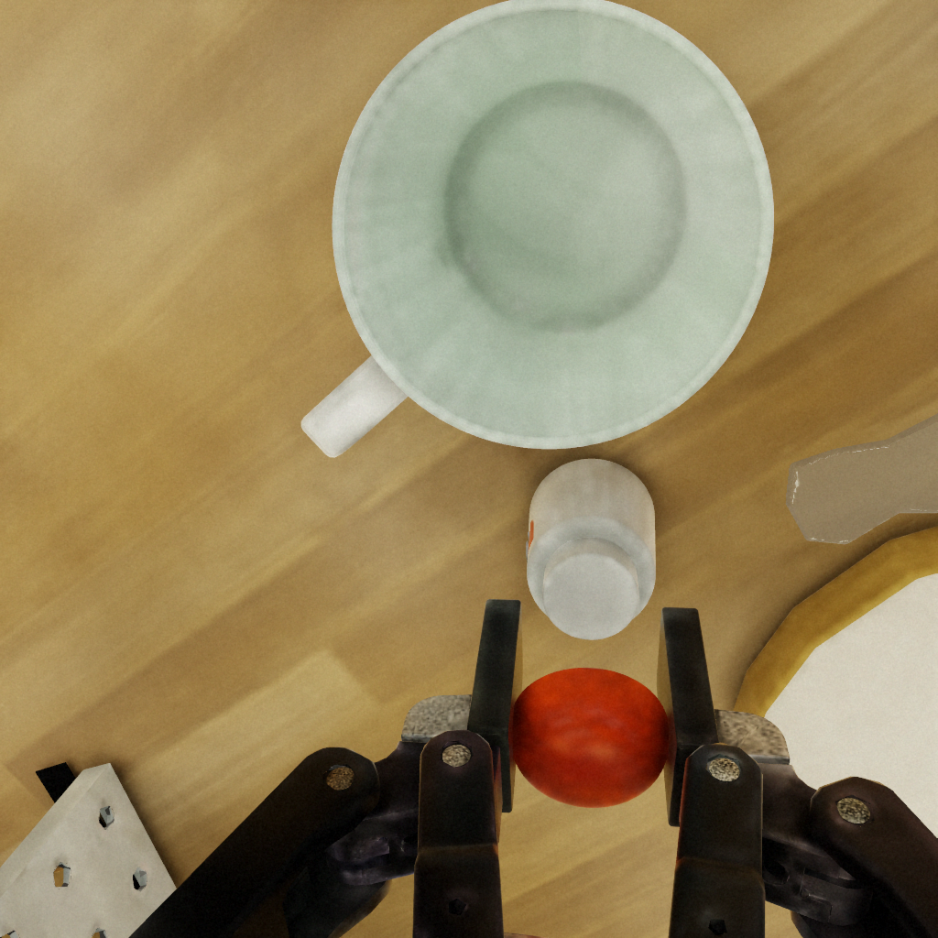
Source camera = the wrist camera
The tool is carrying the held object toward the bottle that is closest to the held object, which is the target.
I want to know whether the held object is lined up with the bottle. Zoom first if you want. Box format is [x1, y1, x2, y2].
[430, 480, 780, 830]
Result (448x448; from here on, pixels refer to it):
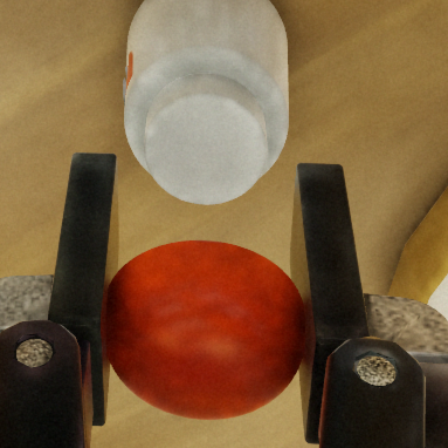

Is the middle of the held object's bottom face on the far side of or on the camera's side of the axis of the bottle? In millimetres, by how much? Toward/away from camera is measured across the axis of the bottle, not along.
Far side, 6.4 mm

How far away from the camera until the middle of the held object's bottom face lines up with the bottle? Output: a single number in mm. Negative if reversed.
-6.4

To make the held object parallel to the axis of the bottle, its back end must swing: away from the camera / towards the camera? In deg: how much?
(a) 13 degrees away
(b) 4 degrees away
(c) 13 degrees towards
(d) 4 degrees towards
c

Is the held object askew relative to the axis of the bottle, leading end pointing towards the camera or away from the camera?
Towards

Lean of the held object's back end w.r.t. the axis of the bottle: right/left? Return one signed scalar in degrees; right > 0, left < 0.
0

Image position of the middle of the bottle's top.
(204, 151)

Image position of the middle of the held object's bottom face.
(202, 312)

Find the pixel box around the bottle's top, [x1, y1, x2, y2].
[142, 94, 267, 206]

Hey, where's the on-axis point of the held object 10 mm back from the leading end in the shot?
(202, 366)

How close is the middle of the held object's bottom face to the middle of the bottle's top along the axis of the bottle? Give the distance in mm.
39.5 mm

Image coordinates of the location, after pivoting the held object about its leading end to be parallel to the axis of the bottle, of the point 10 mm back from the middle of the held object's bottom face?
(202, 354)

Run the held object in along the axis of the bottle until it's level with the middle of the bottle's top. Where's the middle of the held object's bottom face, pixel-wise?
(204, 184)

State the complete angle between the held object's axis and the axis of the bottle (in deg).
13 degrees
